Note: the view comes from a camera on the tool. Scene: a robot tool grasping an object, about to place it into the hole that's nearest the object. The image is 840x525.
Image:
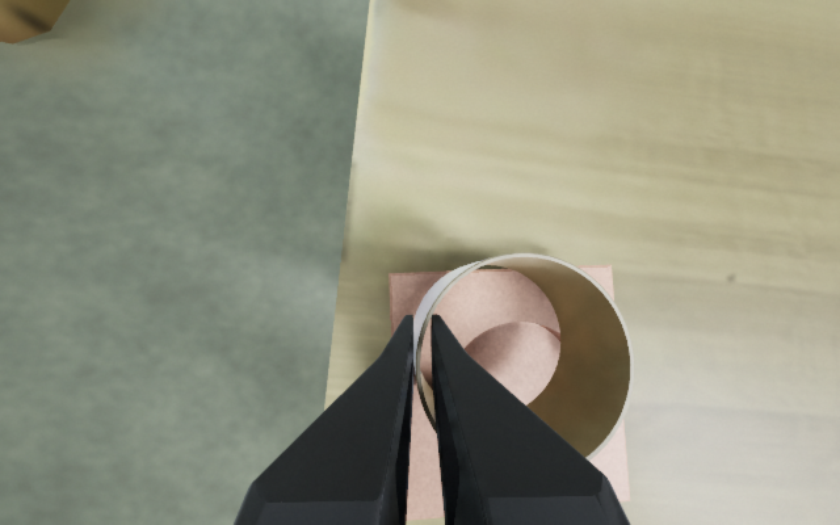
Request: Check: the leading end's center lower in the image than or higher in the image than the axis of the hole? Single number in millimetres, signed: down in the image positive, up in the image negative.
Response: -32.2

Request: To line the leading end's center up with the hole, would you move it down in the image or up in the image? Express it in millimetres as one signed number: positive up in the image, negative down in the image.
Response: -32.2

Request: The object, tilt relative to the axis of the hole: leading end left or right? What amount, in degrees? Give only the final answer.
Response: 0°

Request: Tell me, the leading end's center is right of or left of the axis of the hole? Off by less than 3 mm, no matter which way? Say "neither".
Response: left

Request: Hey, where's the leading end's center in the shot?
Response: [488, 339]

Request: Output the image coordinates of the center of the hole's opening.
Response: [521, 399]

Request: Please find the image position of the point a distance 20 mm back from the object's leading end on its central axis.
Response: [501, 347]

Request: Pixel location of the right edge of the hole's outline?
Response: [596, 398]

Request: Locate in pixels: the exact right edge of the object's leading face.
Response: [563, 338]

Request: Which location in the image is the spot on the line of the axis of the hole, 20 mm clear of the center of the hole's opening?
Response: [539, 417]

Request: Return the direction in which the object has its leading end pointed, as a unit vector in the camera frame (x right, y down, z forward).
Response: [-0.06, 0.08, 1.00]

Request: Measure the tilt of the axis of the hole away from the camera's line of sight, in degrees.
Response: 29°

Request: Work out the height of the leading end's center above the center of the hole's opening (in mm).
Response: 3.2 mm

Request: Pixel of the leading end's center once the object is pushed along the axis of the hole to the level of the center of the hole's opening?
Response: [486, 338]

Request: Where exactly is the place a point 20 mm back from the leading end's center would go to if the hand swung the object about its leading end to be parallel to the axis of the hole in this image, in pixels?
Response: [501, 347]
